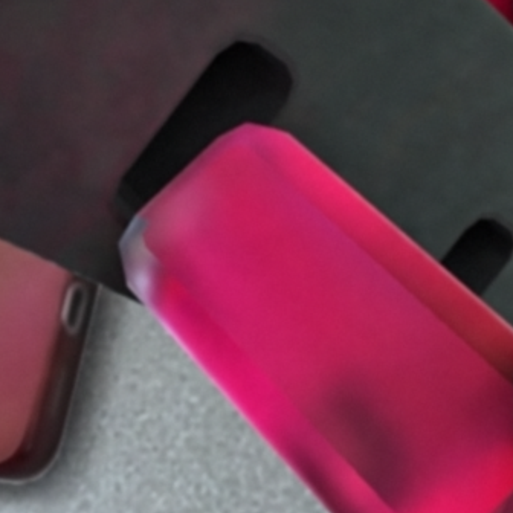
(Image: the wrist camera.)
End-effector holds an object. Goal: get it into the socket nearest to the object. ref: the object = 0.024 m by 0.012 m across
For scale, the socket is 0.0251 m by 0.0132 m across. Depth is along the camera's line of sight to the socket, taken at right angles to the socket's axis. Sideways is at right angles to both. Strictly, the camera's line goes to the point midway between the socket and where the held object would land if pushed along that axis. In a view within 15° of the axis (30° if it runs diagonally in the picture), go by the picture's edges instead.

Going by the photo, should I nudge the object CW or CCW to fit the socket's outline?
Nudge it 13° CCW.
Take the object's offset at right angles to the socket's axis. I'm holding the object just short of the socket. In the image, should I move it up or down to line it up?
up
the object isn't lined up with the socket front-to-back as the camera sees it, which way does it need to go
back, away from the camera
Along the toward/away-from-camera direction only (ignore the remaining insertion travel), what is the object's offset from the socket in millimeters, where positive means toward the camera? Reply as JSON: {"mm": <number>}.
{"mm": 0.6}
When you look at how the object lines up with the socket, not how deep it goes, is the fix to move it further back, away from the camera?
Yes
